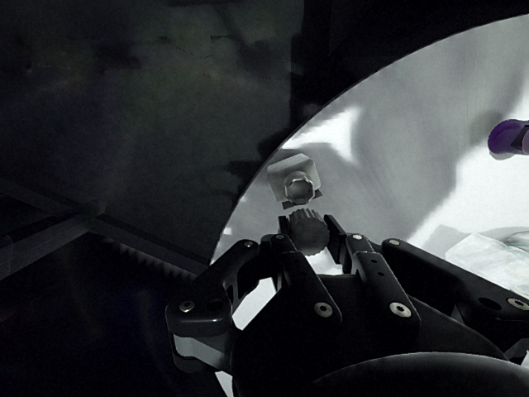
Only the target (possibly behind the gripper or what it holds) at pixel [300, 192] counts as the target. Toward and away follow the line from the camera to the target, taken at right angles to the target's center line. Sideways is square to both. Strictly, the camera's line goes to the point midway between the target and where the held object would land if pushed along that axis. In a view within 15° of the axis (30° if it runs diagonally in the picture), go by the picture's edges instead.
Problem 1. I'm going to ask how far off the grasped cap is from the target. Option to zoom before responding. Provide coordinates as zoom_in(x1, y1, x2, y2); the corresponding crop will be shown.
zoom_in(240, 160, 350, 270)
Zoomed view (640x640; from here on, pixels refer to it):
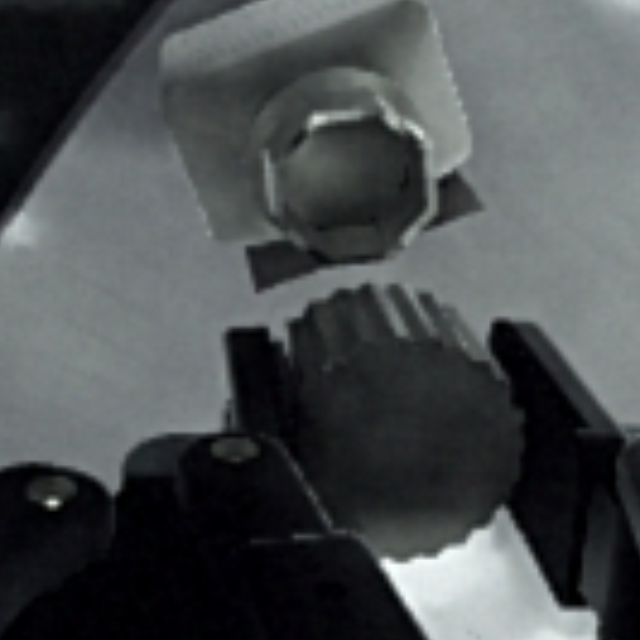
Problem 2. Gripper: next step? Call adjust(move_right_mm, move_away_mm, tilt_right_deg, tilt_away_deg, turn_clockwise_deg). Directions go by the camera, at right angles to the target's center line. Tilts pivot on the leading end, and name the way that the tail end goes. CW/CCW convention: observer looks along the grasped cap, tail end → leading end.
adjust(10.4, -18.0, -1, 0, 0)
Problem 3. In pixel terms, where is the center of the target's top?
(354, 189)
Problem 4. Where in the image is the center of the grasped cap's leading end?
(372, 391)
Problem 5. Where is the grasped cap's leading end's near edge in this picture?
(324, 292)
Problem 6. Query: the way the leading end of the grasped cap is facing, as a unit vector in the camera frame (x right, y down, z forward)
[-0.01, -0.30, 0.95]
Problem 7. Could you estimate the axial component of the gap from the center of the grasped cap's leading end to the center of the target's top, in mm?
30.3 mm
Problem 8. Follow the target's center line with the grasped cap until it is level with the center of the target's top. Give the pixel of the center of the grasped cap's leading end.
(340, 311)
